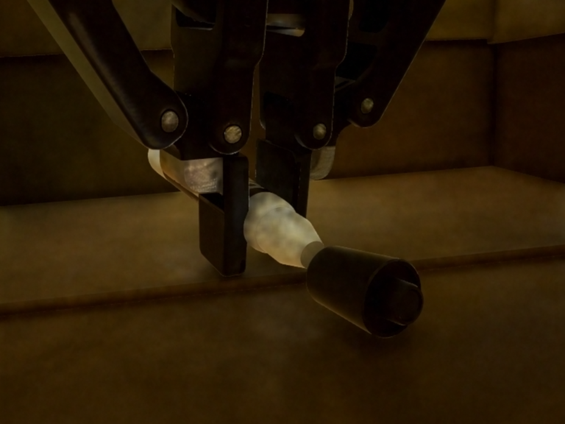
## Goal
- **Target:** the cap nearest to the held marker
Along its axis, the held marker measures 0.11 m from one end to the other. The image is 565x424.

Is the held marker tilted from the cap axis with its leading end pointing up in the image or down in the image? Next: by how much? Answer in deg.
Down, 11 deg
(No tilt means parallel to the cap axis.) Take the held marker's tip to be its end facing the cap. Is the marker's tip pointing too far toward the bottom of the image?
Yes
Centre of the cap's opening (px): [329, 274]
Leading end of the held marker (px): [313, 254]
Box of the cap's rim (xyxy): [306, 246, 351, 302]
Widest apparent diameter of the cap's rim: 57 px
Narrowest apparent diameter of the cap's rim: 43 px
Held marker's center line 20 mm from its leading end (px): [275, 228]
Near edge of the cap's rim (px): [308, 267]
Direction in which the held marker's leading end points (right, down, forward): [0.51, 0.33, -0.79]
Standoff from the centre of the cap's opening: 8 mm
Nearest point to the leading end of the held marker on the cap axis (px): [311, 267]
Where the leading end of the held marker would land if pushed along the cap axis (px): [331, 261]
